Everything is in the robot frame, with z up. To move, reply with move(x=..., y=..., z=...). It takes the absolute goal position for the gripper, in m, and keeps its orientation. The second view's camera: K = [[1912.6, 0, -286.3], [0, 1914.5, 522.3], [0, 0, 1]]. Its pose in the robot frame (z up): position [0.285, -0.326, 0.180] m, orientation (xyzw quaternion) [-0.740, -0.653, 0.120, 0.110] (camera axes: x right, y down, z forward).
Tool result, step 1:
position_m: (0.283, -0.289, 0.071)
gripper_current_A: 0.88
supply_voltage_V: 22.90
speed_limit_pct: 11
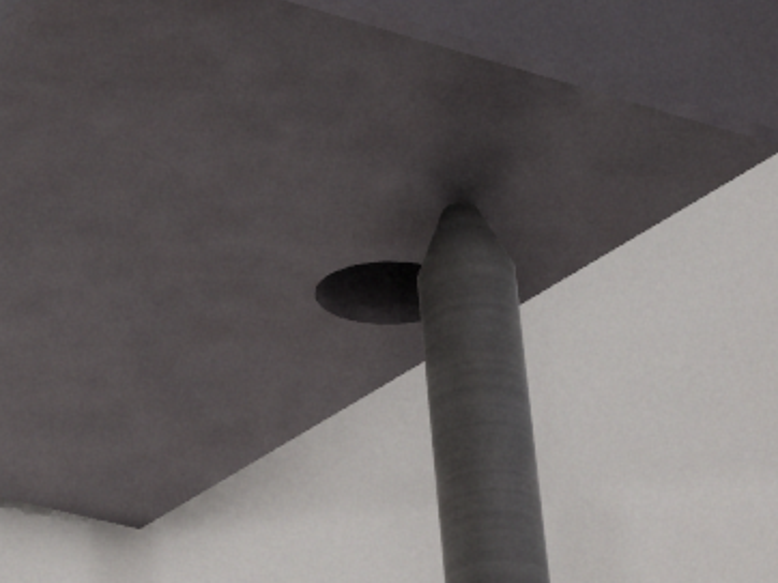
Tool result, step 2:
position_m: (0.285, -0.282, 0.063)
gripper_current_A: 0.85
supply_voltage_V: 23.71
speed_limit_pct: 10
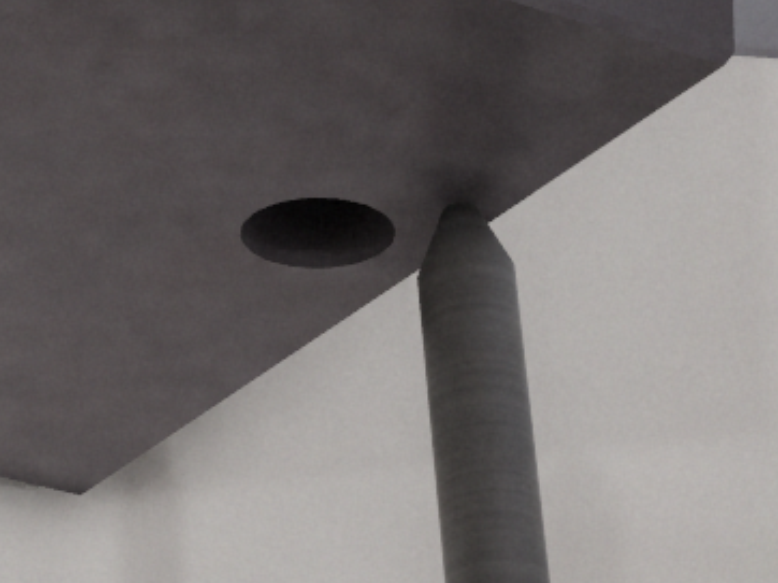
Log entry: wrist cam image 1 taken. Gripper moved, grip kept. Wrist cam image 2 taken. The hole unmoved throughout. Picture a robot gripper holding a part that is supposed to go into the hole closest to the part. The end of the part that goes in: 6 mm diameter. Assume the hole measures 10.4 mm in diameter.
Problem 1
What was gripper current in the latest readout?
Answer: 0.85 A
